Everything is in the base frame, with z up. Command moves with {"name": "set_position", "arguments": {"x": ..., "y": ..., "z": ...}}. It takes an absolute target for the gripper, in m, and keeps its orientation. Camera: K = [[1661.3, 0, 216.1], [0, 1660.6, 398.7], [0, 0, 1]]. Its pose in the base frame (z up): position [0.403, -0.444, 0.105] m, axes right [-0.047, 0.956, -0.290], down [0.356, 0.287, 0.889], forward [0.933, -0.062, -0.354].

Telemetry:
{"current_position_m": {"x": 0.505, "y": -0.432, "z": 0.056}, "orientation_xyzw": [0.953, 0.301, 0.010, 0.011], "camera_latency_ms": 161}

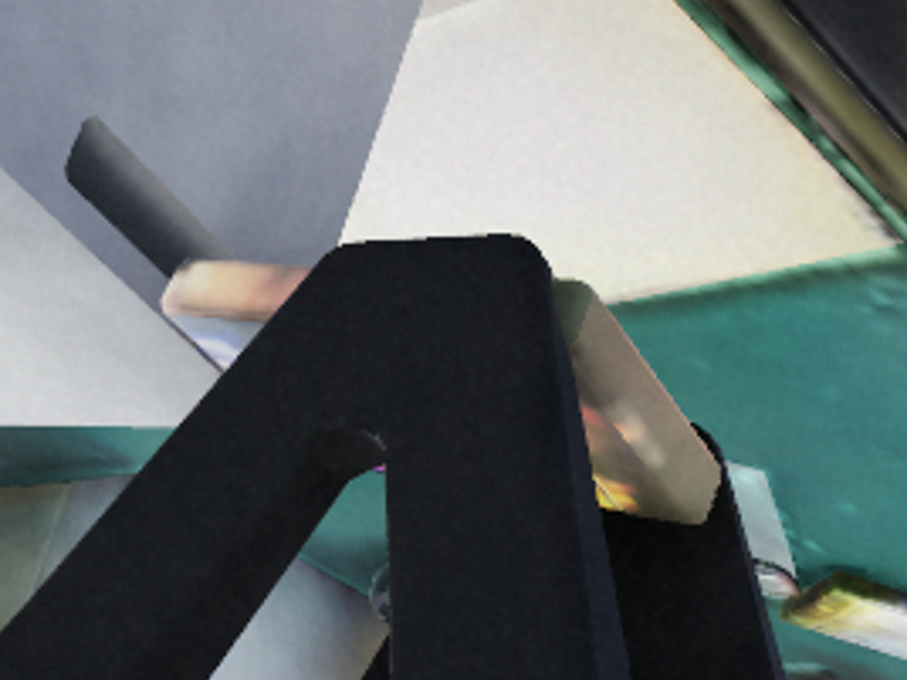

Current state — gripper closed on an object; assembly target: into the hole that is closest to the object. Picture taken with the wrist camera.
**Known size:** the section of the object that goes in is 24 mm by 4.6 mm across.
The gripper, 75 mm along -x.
{"name": "set_position", "arguments": {"x": 0.430, "y": -0.432, "z": 0.056}}
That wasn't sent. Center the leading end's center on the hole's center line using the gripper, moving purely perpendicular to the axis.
{"name": "set_position", "arguments": {"x": 0.500, "y": -0.436, "z": 0.048}}
